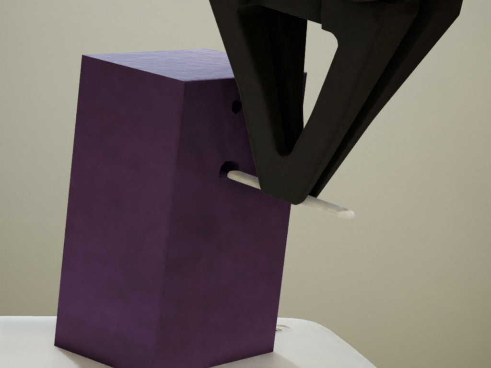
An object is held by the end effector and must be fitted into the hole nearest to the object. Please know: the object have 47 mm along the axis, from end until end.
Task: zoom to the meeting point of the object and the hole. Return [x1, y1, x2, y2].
[180, 130, 280, 230]
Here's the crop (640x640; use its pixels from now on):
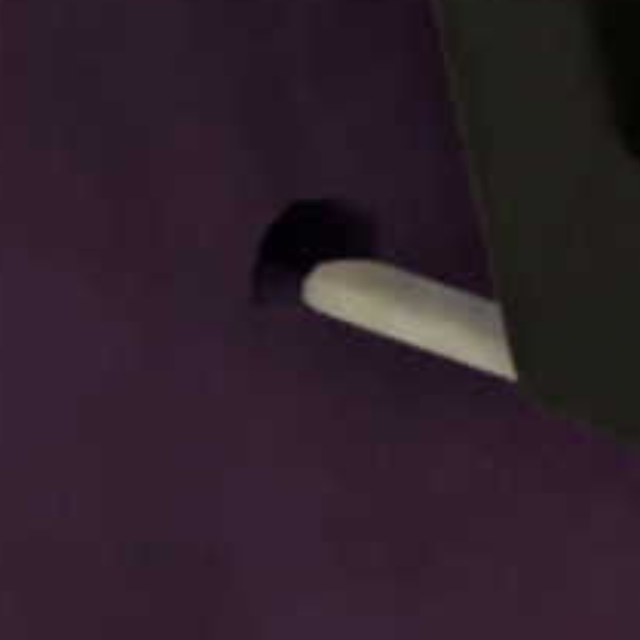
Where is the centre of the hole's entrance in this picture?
(318, 249)
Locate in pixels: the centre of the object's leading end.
(315, 270)
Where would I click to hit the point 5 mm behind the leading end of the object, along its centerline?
(397, 299)
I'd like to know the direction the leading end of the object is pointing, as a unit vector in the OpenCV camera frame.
[-0.82, -0.29, 0.50]
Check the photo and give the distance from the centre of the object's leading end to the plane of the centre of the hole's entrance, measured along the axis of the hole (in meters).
0.0038 m
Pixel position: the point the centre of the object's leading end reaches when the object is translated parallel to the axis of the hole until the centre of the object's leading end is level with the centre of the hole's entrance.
(259, 254)
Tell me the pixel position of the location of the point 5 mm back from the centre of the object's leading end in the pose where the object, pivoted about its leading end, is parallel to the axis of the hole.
(390, 292)
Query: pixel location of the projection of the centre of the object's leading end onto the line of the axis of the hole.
(374, 265)
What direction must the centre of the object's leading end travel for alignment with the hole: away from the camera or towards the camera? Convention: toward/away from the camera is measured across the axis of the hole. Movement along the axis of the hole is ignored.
Away
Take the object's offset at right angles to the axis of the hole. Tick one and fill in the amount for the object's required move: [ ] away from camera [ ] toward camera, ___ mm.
Away from camera, 4.3 mm
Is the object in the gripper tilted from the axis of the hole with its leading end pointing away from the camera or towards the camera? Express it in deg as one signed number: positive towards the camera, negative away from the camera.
9
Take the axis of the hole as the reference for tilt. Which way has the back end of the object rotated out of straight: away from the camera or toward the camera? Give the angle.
Away from the camera, 9°
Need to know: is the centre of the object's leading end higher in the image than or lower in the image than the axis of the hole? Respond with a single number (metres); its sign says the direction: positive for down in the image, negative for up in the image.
0.0011
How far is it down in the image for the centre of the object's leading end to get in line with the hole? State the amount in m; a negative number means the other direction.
-0.0011
